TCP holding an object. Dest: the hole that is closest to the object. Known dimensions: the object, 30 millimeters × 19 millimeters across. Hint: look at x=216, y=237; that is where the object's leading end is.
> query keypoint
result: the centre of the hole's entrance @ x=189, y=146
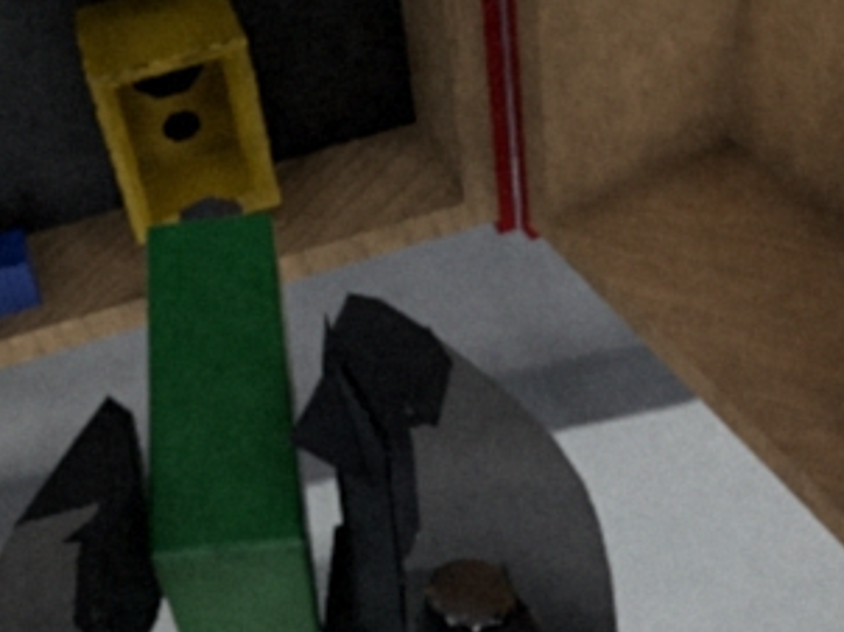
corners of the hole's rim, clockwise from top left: x=105, y=89, x=234, y=52, x=266, y=198, x=148, y=233
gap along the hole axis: 23.1 mm
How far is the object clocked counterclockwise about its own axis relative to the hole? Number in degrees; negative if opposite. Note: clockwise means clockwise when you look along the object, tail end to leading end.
-3
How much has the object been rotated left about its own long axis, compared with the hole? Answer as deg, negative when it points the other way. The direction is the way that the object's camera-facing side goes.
-3
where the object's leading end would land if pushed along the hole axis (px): x=188, y=148
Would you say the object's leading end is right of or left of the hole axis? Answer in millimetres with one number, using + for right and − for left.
-0.4
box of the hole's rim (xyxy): [105, 52, 266, 233]
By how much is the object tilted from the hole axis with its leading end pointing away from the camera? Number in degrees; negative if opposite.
-8
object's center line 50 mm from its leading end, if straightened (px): x=302, y=503
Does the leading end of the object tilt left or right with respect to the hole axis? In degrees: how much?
right, 11°
